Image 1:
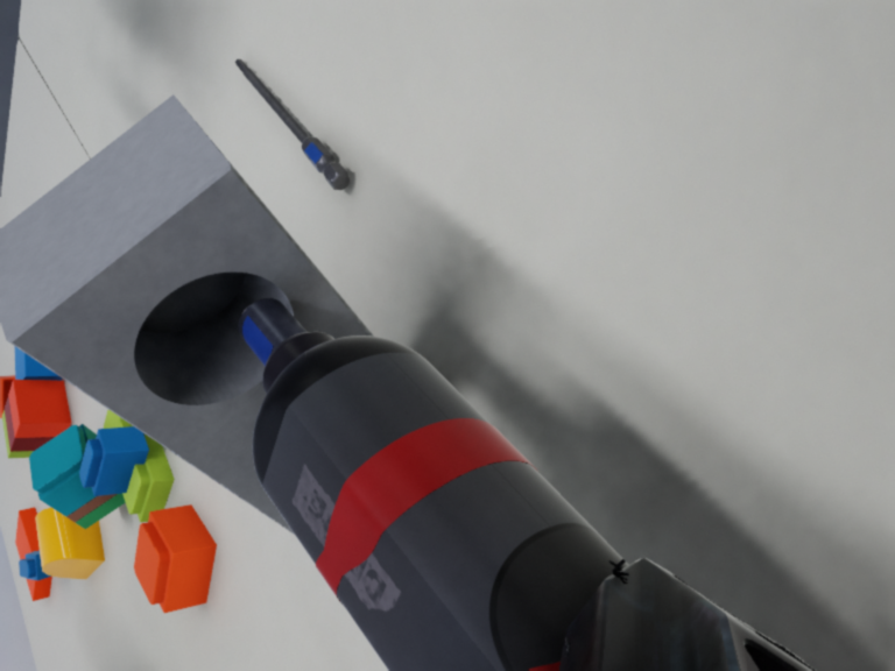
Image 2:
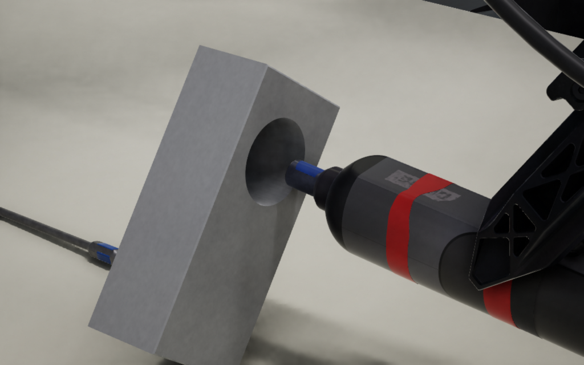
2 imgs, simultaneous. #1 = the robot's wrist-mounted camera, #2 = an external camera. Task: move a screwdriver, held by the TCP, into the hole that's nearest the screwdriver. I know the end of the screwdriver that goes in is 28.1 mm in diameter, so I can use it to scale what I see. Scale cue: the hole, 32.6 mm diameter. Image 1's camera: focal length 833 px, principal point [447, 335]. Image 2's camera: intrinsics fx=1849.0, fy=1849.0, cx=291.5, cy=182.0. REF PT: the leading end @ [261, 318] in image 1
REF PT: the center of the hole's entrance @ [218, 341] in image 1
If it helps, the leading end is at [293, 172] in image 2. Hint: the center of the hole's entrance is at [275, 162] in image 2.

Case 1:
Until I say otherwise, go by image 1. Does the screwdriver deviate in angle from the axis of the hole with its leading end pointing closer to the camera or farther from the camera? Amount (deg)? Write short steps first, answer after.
Leading end at [261, 318]
50 mm back along its center line: [399, 484]
If it were straight, that would be at [377, 489]
The difference has a component of 10.0 px farther from the camera
At about 3.48 px/mm, that's 10.0 / 3.48 = 2.9 mm
Its back end leans asin(2.9 / 50) = 3° that way, so its leading end points closer to the camera
Answer: Closer, 3 degrees
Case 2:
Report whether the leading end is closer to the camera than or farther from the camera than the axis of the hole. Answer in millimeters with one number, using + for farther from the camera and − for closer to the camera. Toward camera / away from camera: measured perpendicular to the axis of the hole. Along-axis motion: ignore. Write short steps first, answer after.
Image 1: leading end at [261, 318], hole at [218, 341]
Image 2: leading end at [293, 172], hole at [275, 162]
Let g be the gap along the axis, d the offset away from image 1's camera, and s the offset to the right in image 1
s ≈ 9.5 mm
In image 1 it looks 0.2 mm out along the axis: 0.66 g + 0.75 d - 0.03 s = 0.2
In image 2 it looks 7.4 mm out along the axis: 0.79 g - 0.17 d + 0.59 s = 7.4
Solving: g = 2.0 mm, d = -1.1 mm
Answer: -1.1
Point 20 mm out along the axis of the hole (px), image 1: [255, 403]
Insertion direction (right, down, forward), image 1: [-0.52, -0.57, 0.64]
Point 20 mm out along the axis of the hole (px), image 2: [318, 175]
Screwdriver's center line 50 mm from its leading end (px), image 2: [403, 219]
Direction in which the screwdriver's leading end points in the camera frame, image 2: [-0.76, -0.33, 0.56]
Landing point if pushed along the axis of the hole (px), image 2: [289, 171]
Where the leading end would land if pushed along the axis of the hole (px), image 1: [257, 313]
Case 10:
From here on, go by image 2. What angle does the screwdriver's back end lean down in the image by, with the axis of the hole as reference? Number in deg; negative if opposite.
4
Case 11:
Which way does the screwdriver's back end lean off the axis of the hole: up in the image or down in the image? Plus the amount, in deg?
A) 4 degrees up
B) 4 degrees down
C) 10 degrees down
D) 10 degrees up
B
